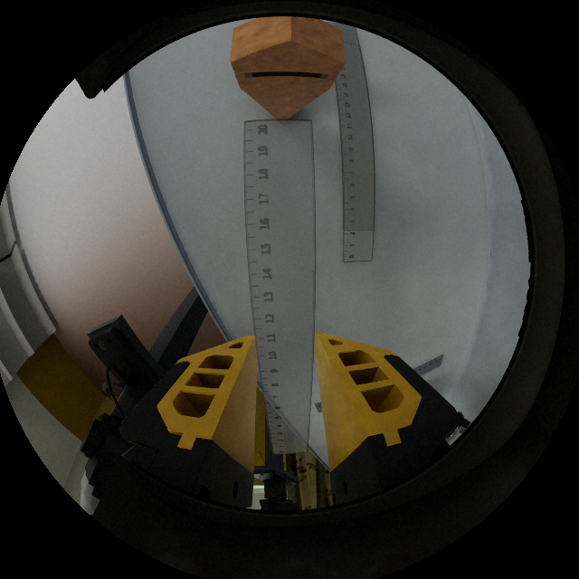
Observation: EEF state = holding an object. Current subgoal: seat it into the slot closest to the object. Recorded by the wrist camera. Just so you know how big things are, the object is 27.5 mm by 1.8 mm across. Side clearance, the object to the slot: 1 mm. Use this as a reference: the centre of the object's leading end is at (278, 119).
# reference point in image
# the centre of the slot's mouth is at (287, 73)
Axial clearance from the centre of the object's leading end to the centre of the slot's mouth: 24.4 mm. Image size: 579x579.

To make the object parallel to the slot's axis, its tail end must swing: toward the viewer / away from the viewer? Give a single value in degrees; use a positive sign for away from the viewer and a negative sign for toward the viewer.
8
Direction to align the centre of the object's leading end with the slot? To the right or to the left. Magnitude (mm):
Right, 3.9 mm
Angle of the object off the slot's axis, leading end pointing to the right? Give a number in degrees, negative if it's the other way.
0
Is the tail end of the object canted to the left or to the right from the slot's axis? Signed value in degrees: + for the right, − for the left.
0
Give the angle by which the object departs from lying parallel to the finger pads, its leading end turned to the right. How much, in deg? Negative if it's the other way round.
0
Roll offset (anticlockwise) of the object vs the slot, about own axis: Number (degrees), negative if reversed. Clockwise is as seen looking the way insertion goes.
0
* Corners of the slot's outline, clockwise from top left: (251, 73), (322, 74), (320, 77), (252, 77)
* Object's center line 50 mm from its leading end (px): (281, 235)
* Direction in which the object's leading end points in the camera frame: [-0.02, -0.95, -0.31]
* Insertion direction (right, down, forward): [-0.01, -0.90, -0.44]
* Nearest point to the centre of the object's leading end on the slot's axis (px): (287, 119)
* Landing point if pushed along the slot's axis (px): (277, 74)
